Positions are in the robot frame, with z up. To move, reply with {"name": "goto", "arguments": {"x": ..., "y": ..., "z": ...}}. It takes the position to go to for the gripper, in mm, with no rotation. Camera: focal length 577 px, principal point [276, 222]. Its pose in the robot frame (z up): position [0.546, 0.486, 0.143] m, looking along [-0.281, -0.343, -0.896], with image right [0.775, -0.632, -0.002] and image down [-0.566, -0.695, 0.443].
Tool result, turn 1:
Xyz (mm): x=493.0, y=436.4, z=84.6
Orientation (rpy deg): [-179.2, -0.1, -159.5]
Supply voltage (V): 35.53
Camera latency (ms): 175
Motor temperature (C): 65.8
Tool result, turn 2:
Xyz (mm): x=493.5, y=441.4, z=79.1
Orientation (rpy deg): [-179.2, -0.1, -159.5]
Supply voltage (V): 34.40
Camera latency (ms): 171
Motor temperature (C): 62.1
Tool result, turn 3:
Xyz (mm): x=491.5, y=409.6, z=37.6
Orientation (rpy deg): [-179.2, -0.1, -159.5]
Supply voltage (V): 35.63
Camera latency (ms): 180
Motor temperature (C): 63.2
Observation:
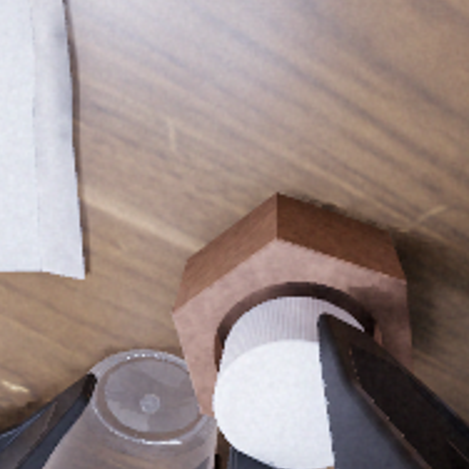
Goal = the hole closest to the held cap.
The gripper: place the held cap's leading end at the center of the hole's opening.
{"name": "goto", "arguments": {"x": 491.4, "y": 409.6, "z": 35.0}}

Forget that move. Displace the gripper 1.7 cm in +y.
{"name": "goto", "arguments": {"x": 491.5, "y": 426.6, "z": 37.6}}

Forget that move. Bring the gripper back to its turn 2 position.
{"name": "goto", "arguments": {"x": 493.5, "y": 441.4, "z": 79.1}}

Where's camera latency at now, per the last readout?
180 ms
